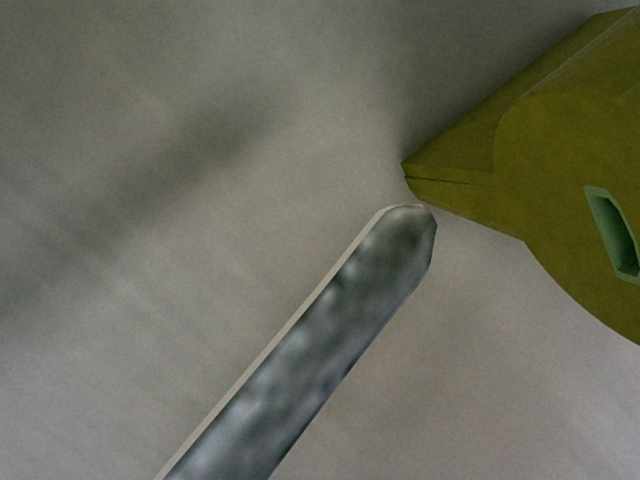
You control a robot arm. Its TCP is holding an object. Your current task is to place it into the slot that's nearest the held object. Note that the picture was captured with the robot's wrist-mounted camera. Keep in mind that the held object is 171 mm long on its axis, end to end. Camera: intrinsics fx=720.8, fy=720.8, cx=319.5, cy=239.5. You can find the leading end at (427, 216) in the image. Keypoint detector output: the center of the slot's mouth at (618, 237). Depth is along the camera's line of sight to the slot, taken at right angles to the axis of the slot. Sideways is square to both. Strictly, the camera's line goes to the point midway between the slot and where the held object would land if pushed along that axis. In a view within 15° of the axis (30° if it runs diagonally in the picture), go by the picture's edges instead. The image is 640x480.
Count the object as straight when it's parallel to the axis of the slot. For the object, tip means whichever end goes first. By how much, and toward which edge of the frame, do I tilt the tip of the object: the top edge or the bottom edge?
12° toward the bottom edge
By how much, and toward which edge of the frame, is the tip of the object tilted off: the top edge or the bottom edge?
12° toward the top edge
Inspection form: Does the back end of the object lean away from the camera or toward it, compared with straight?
The back end leans 11° toward the camera.
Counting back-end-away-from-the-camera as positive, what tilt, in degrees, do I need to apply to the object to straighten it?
11 degrees
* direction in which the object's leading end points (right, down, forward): [0.59, -0.67, 0.45]
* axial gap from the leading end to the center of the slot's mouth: 16.1 mm
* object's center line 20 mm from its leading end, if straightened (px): (289, 327)
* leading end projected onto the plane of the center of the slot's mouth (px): (526, 136)
